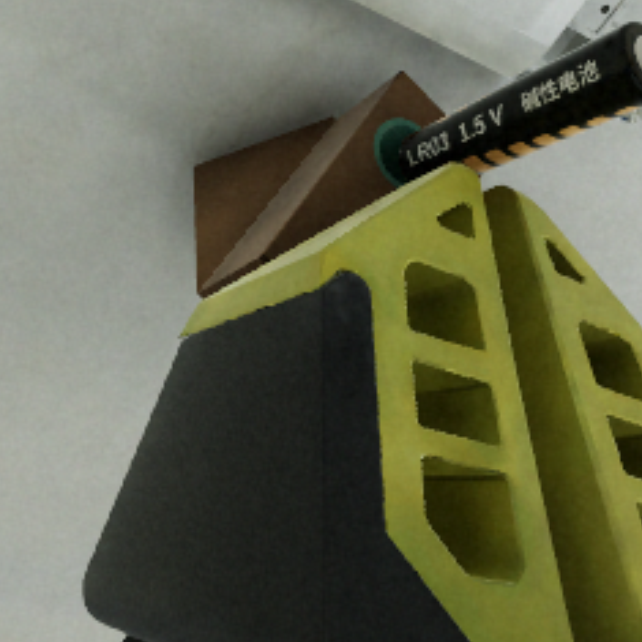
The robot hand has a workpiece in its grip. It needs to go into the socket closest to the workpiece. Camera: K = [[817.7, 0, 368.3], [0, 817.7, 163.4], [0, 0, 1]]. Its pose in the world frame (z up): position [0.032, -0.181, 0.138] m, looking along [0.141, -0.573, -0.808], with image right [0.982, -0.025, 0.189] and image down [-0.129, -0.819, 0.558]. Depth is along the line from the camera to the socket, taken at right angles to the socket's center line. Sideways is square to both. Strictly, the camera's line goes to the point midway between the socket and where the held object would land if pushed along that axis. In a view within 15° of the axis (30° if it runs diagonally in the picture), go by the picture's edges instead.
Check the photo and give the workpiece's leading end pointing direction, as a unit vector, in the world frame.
[-0.50, -0.66, -0.56]
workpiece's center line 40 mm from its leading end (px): (619, 72)
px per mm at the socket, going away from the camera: 4.4
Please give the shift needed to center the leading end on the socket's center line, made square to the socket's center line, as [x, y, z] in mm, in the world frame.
[1.1, 1.5, -3.0]
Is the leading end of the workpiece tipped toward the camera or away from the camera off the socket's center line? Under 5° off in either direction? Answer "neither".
neither
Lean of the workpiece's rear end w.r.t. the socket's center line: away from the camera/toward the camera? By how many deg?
away, 1.0°
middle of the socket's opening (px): (407, 155)
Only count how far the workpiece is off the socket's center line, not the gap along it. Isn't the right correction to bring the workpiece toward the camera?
No
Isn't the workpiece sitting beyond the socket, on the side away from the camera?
No
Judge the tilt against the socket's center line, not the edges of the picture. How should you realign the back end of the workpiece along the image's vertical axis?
Tilt it up
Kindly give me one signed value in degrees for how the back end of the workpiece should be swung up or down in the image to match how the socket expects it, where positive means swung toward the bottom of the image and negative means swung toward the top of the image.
-3.8°
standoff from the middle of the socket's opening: 3.6 mm
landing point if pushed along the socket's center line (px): (404, 173)
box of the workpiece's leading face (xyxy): [393, 137, 441, 195]
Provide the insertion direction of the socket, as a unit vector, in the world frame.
[-0.46, -0.71, -0.53]
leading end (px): (417, 166)
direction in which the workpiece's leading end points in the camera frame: [-0.58, 0.29, 0.76]
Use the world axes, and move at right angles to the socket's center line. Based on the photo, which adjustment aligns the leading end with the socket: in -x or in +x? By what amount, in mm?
+x, 1.1 mm
